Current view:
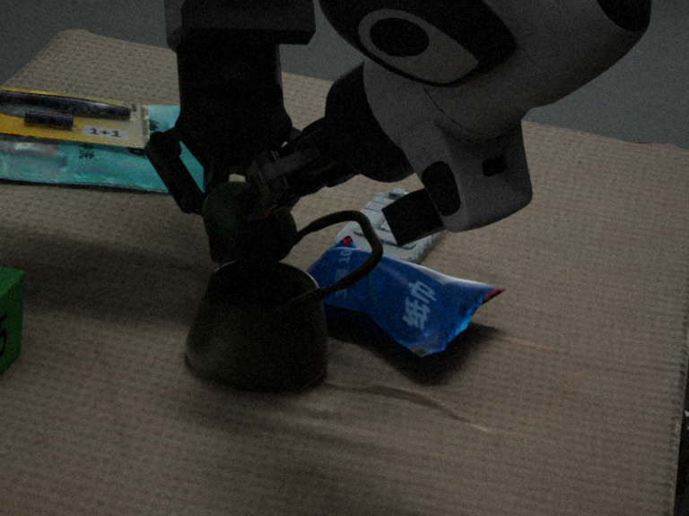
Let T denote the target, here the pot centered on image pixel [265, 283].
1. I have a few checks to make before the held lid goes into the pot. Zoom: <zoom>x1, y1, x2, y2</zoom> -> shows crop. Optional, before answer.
<zoom>90, 140, 360, 410</zoom>
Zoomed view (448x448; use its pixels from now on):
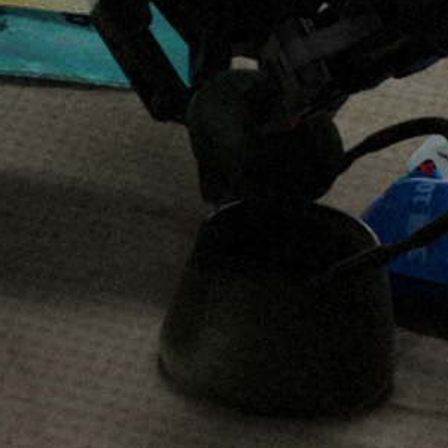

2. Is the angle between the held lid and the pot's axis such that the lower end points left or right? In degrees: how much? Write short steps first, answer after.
Lower end at x=254, y=154
10 mm back along its center line: x=264, y=138
If it were straight, that would be at x=256, y=132
The difference has a component of 8.3 px right
At about 2.51 px/mm, that's 8.3 / 2.51 = 3.3 mm
Its rear end leans asin(3.3 / 10) = 19° that way, so its lower end points left
So: left, 19°

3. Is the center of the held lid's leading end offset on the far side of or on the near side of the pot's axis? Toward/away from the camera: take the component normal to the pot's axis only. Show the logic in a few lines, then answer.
Lower end at x=254, y=154, pot at x=290, y=237
Gap along the axis ≈ 43.2 mm
Pushed straight in, it lands at x=243, y=248
Its miss has a component of 16.6 px to the near side
Scale that way ≈ 1.13 px/mm
Offset = 16.6 / 1.13 = 14.7 mm
So: near side

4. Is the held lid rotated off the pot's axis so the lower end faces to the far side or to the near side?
far side

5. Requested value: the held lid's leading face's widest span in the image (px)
140 px

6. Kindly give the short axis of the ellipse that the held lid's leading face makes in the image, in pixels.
93 px

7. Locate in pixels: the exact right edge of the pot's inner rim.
x=374, y=246

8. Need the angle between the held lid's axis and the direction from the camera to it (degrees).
48°

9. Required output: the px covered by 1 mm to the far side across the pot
1.1

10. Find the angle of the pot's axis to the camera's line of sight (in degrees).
62°

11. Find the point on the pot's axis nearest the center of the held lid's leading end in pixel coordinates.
x=301, y=143
